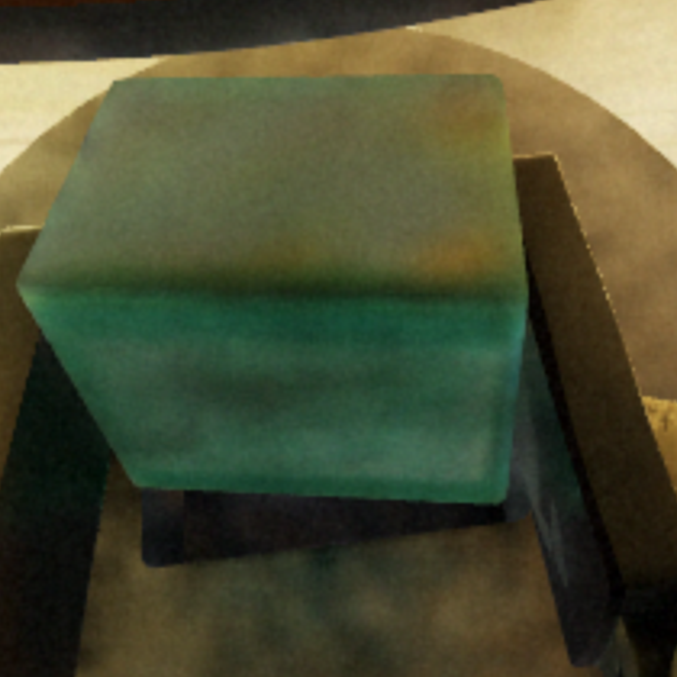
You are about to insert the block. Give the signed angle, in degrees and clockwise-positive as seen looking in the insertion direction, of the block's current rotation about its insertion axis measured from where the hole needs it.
+10°
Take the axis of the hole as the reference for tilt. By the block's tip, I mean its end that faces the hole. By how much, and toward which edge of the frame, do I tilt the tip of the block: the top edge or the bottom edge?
17° toward the top edge
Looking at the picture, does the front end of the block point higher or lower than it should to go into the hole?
lower
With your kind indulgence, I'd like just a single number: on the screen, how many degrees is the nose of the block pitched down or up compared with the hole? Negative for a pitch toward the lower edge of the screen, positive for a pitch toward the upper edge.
-17°
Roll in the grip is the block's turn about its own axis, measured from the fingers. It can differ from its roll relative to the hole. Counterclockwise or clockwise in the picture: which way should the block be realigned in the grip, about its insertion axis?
counterclockwise
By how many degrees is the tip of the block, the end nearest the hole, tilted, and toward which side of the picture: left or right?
2° to the right
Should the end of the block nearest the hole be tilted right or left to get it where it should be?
left
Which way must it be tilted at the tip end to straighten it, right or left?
left
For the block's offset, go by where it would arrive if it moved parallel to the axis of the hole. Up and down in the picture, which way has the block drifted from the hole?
Up
